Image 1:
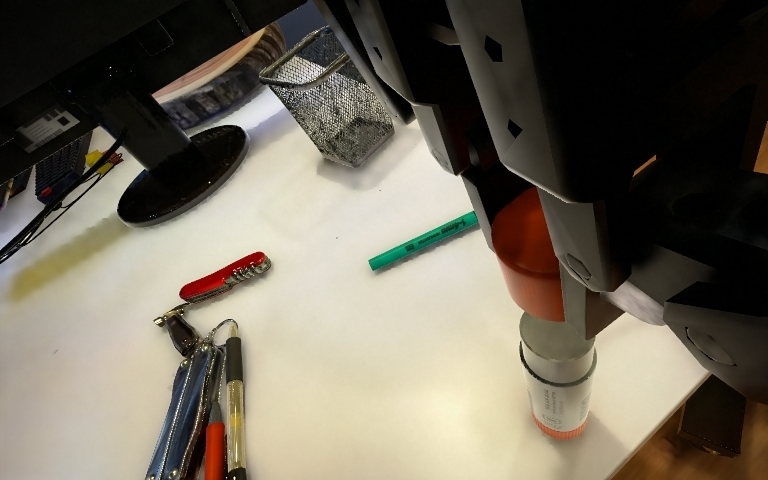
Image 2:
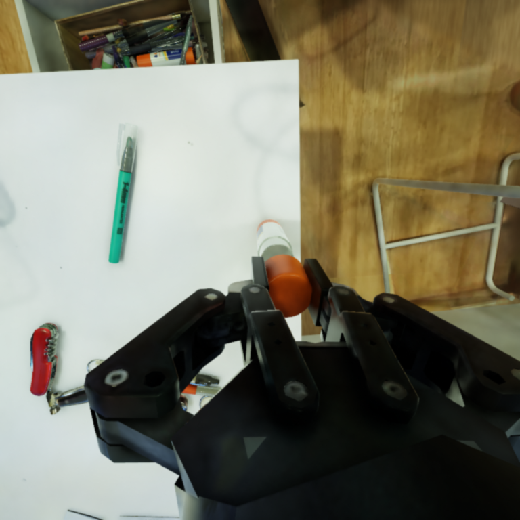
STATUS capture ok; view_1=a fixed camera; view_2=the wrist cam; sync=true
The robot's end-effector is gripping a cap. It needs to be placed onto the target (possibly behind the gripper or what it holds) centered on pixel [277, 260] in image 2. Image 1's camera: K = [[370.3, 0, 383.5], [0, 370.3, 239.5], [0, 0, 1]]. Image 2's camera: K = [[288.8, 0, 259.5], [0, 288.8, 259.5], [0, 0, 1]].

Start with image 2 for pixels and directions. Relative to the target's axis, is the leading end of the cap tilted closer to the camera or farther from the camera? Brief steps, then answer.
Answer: If it were straight, the cap would be seen about 21° from end-on
It's seen about 27° from end-on
Its back end leans 27 - 21 = 6° farther from the camera, so its leading end points closer to the camera
So: Closer
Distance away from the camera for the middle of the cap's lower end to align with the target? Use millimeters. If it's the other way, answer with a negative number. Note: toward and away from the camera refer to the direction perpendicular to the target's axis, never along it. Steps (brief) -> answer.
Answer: Image 2: leading end at (281,275), target at (277,260)
Image 1: leading end at (555,276), target at (556,328)
Let g be the gap along the axis, d the offset away from image 2's camera, and s the offset to the right in image 2
s ≈ 0.0 mm
In image 2 it looks 9.4 mm out along the axis: 0.31 g + 0.95 d = 9.4
In image 1 it looks 14.5 mm out along the axis: 0.44 g - 0.79 d - 0.42 s = 14.5
Solving: g = 32.0 mm, d = -0.5 mm
So: 0.5
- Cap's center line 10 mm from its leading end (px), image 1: (553,258)
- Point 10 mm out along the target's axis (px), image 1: (555,314)
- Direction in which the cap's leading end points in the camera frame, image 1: [0.41, 0.54, 0.74]
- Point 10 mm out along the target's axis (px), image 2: (278,264)
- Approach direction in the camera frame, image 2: [-0.03, -0.30, 0.95]
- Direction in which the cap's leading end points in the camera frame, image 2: [-0.06, -0.40, 0.92]
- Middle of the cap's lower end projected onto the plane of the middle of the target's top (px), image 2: (277,259)
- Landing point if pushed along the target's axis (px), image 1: (556,327)
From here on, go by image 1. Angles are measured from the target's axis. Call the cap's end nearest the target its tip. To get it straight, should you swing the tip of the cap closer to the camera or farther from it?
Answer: closer
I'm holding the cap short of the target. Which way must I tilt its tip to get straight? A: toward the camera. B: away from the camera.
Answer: A
